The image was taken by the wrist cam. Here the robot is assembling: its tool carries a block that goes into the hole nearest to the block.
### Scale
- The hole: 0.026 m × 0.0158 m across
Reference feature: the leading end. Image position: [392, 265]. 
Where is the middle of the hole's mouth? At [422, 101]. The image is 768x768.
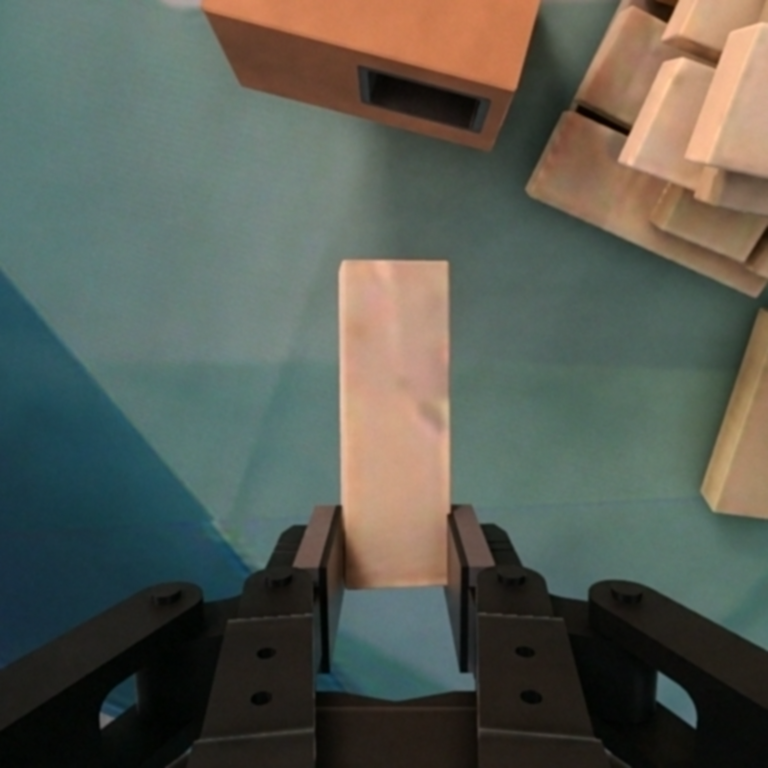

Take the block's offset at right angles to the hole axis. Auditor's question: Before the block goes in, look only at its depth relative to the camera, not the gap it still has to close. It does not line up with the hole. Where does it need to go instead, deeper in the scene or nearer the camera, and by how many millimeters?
Nearer the camera, 3 mm
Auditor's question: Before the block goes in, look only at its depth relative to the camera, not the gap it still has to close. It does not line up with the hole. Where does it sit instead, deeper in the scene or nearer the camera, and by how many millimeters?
Deeper in the scene, 3 mm
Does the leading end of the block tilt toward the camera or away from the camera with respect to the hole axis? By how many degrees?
Toward, 1°
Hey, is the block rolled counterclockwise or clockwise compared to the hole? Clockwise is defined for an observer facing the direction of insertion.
Clockwise
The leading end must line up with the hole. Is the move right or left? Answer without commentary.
Left
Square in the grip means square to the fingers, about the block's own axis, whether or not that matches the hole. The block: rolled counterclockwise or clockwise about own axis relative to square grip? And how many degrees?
Clockwise, 8°
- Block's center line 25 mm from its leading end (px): [393, 370]
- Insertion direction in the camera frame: [0.26, -0.97, 0.01]
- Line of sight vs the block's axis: 80°
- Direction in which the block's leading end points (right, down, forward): [-0.01, -1.00, -0.02]
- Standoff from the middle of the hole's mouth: 38 mm
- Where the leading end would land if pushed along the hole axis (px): [433, 111]
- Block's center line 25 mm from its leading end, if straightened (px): [365, 366]
